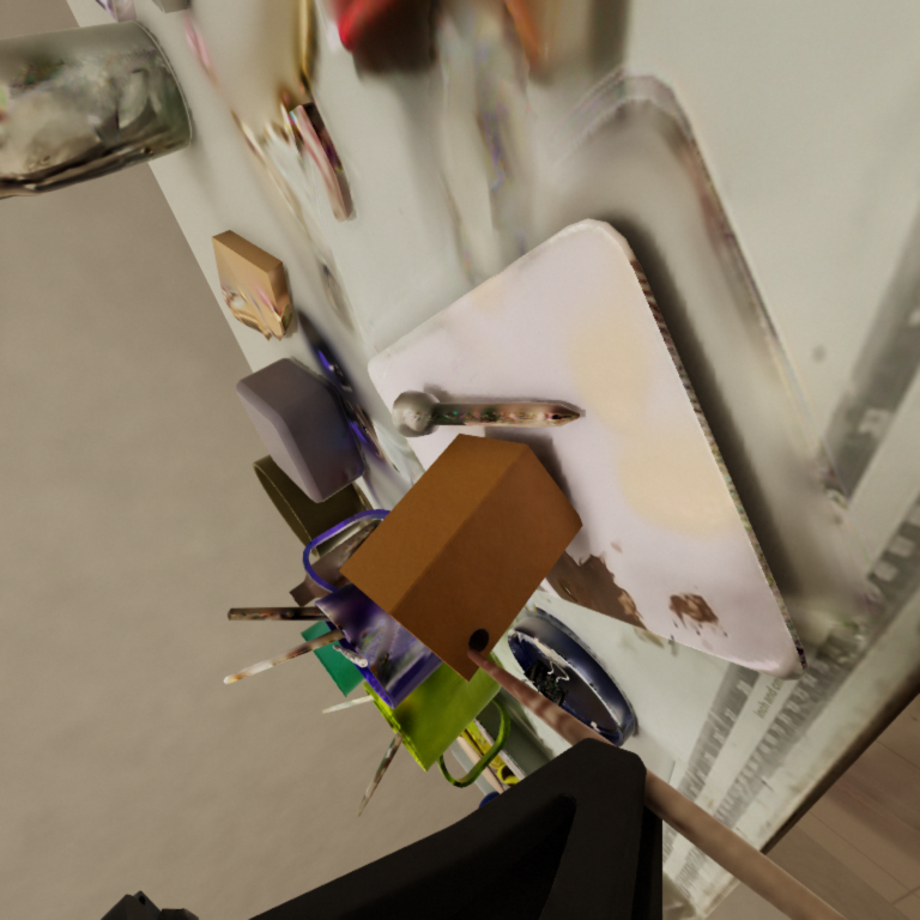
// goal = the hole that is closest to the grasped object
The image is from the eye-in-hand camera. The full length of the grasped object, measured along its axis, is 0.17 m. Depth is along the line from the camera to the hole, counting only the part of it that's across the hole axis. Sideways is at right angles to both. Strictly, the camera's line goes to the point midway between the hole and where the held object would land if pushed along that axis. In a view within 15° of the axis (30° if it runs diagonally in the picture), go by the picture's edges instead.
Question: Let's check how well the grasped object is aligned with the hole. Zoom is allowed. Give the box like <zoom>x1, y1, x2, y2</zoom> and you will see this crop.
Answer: <zoom>390, 600, 510, 720</zoom>
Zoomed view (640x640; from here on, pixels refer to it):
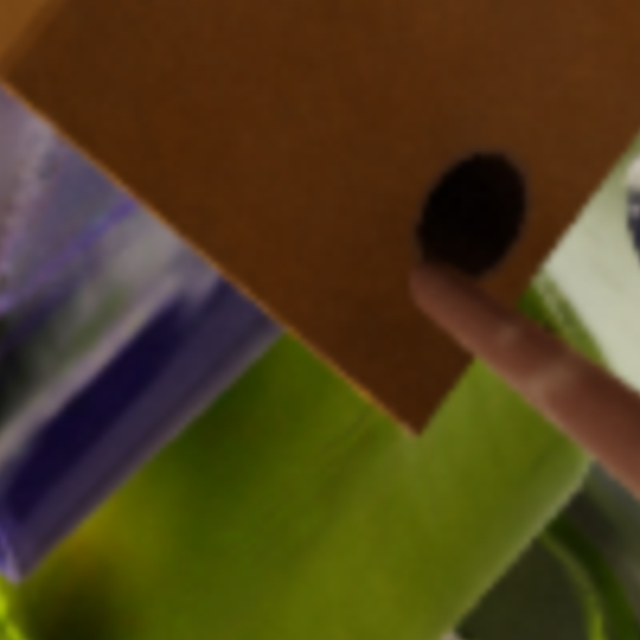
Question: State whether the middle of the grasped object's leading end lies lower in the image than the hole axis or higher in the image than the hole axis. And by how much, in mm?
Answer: 4.8 mm lower
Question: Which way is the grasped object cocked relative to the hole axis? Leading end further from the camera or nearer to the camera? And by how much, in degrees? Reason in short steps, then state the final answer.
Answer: Leading end at (420, 275)
20 mm back along its center line: (570, 390)
If it were straight, that would be at (613, 425)
The difference has a component of 49.5 px nearer to the camera
At about 12.39 px/mm, that's 49.5 / 12.39 = 4.0 mm
Its tail end leans asin(4.0 / 20) = 12° that way, so its leading end points further from the camera
Answer: 12° further
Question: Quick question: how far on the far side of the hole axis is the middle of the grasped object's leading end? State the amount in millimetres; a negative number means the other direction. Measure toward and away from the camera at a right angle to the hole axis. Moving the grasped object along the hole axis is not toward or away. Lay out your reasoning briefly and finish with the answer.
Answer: Leading end at (420, 275), hole at (473, 217)
Gap along the axis ≈ 1.5 mm
Pushed straight in, it lands at (407, 265)
Its miss has a component of 28.0 px nearer to the camera
Scale that way ≈ 11.63 px/mm
Offset = 28.0 / 11.63 = 2.4 mm
Answer: -2.4
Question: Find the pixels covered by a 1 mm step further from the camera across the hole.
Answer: 11.5
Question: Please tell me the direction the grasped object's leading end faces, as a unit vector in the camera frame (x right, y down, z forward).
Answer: [-0.41, 0.00, 0.91]
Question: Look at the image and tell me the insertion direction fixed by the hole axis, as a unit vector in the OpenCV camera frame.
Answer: [-0.54, -0.13, 0.83]
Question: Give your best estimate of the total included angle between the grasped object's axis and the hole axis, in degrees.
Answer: 12
